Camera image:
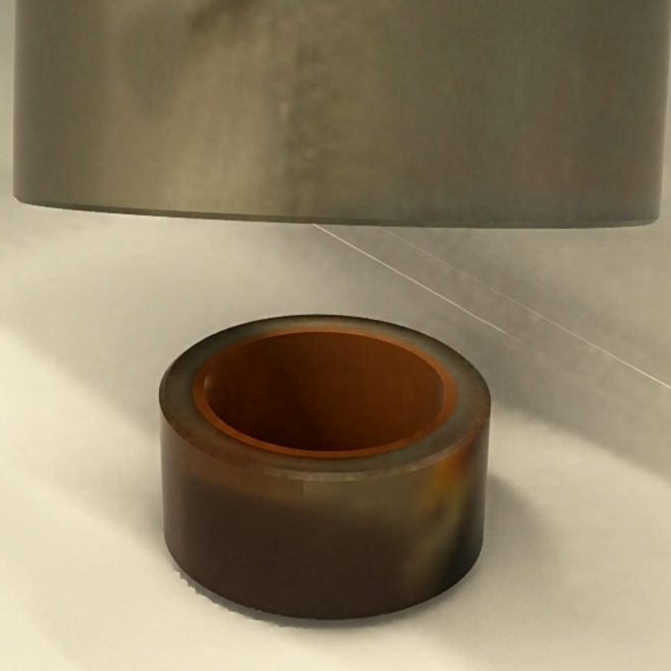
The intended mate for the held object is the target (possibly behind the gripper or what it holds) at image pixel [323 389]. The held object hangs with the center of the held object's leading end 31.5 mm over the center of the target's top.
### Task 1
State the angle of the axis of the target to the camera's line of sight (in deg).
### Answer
60.5°
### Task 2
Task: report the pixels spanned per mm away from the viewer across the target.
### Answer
3.4
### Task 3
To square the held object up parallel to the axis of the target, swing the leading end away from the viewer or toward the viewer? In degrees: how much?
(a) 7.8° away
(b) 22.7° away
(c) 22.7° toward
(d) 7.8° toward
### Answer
b
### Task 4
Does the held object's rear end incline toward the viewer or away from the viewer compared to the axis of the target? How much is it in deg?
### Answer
Away, 22.7°
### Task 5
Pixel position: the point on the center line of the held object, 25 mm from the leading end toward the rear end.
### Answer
[344, 17]
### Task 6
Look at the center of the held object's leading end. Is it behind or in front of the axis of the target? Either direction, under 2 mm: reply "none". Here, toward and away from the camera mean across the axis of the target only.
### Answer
In front
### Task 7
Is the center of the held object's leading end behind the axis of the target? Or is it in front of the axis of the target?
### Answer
In front
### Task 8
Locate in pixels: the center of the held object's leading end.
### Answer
[337, 209]
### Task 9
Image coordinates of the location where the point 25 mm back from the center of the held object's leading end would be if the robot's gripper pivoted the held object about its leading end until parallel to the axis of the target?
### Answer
[340, 29]
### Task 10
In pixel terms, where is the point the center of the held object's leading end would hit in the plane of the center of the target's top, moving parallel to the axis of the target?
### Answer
[334, 414]
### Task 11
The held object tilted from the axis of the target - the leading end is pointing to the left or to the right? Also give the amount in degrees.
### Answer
Left, 1.2°
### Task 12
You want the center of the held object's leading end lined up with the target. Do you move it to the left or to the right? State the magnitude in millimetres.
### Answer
Left, 2 mm
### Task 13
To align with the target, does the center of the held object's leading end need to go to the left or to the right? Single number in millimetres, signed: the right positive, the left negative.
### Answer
-2
